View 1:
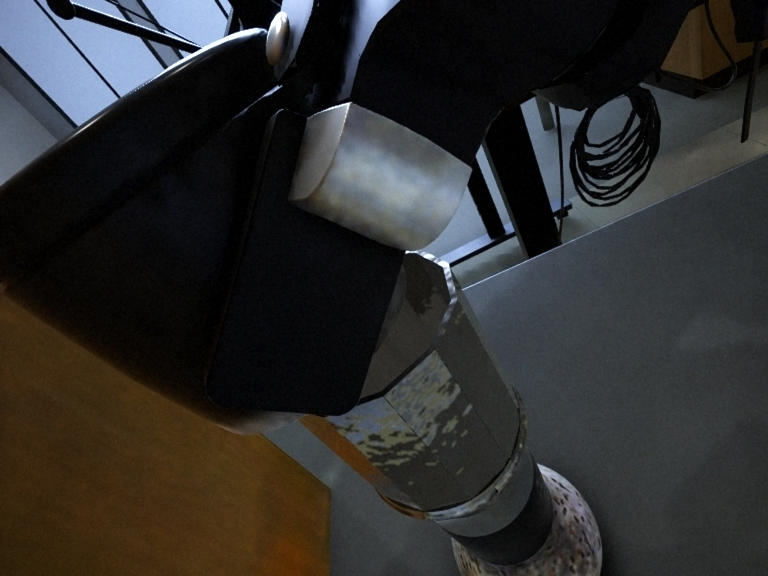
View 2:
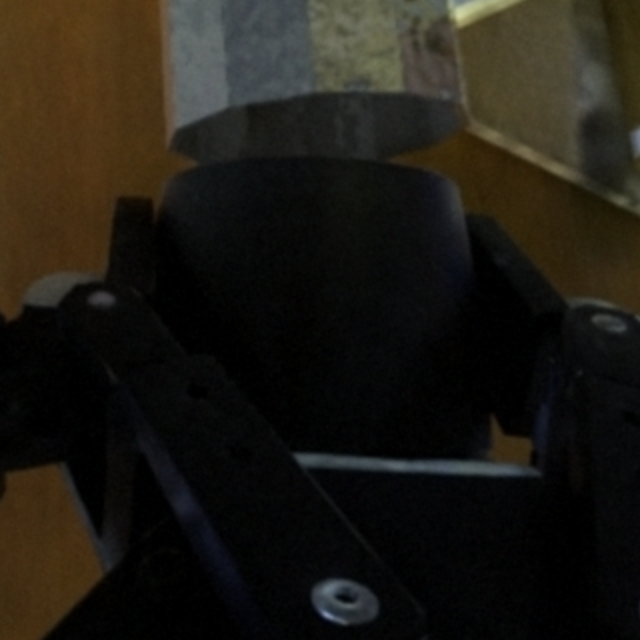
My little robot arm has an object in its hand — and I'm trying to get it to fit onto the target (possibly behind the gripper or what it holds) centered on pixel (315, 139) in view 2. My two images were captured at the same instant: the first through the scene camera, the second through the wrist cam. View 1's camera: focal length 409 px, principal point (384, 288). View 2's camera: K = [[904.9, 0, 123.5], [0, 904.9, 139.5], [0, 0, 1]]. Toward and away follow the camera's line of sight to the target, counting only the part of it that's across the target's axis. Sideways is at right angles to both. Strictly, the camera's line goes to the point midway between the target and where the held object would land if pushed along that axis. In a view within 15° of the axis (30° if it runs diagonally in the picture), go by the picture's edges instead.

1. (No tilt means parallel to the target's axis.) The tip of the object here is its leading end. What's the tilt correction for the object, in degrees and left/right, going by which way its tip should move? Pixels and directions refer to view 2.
5° left

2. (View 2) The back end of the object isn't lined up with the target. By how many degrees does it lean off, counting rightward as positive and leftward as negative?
-5°

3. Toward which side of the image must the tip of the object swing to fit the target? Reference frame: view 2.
Left

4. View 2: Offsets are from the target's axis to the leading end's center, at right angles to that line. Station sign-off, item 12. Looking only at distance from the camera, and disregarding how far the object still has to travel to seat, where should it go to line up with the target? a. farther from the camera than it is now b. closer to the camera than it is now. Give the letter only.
b

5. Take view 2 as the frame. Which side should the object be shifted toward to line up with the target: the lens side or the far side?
the lens side

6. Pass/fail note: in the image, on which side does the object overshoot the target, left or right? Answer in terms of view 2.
Left
